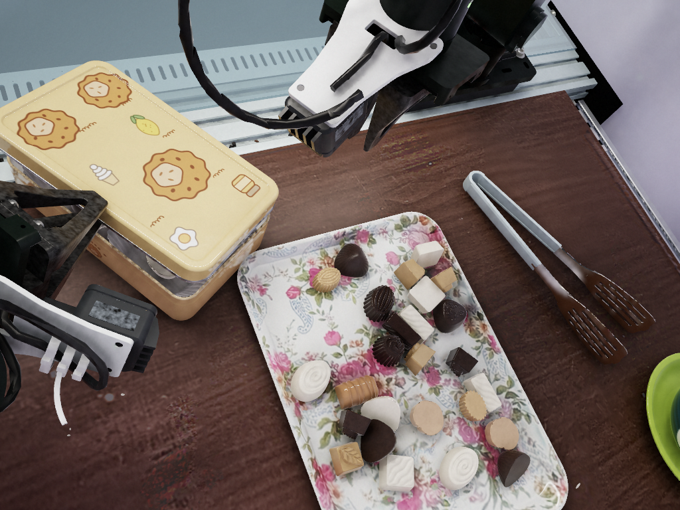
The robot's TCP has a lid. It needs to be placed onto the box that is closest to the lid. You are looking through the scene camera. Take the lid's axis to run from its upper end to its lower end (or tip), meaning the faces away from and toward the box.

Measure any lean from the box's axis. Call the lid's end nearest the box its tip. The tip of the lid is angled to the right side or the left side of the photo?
It is angled to the left side.

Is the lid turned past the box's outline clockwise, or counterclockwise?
counterclockwise

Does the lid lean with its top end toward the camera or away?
away
